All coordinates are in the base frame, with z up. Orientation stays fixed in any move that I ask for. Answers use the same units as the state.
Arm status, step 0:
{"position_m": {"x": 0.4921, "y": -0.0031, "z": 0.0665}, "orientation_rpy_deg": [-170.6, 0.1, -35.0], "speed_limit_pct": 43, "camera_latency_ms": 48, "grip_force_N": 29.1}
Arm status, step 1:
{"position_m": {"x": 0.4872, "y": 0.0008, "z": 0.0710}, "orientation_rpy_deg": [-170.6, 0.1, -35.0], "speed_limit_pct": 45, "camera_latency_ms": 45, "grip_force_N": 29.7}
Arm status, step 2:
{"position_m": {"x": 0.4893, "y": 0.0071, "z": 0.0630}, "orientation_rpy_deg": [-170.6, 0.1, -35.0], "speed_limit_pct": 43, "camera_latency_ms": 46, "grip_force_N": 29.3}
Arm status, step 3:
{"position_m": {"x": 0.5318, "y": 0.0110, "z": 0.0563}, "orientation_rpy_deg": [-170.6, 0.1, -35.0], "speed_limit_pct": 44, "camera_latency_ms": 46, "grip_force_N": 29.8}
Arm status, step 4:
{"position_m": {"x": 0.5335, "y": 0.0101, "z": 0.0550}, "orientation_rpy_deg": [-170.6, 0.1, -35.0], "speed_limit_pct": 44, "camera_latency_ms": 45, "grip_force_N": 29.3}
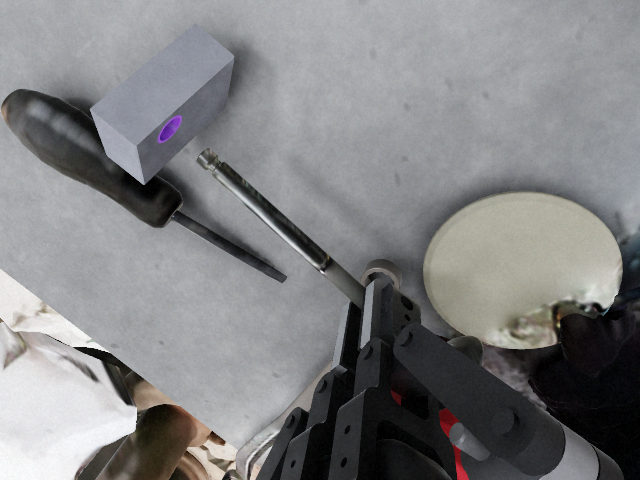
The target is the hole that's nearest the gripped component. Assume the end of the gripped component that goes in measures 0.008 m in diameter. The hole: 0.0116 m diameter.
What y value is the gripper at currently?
0.0101 m
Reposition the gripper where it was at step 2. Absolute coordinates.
{"x": 0.4893, "y": 0.0071, "z": 0.0630}
